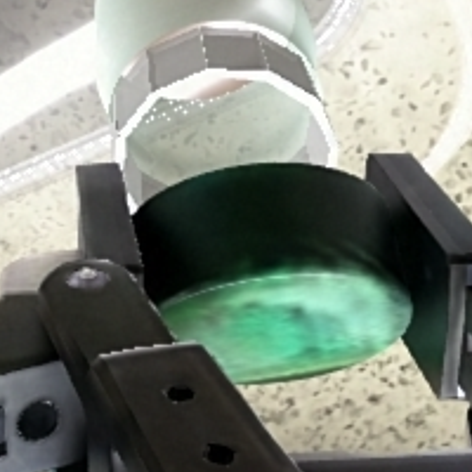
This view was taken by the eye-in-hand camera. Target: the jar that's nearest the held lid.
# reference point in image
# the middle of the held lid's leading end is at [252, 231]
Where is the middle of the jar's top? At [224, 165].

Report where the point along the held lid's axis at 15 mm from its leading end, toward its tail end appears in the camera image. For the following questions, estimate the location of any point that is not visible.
[267, 321]
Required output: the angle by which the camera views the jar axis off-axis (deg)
36°
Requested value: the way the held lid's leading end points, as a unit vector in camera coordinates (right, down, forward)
[-0.03, -0.79, 0.62]
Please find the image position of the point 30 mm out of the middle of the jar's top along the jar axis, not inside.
[251, 294]
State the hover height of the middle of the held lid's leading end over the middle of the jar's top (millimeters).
8 mm
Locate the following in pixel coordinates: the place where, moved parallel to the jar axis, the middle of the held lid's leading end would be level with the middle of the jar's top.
[245, 199]
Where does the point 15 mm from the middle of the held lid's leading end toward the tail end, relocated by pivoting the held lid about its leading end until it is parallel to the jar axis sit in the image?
[267, 297]
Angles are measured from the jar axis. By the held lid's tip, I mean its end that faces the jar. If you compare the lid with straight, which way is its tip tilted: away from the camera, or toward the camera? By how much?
Toward the camera, 23 degrees
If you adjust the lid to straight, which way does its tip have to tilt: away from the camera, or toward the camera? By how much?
Away from the camera, 23 degrees
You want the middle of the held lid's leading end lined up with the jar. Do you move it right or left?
left
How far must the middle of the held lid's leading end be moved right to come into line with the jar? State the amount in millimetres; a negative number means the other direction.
-2
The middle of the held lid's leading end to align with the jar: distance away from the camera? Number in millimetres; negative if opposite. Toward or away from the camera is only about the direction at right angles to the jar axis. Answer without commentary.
-7
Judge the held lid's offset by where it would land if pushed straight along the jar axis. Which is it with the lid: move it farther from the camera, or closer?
Move it closer to the camera, 7 mm.
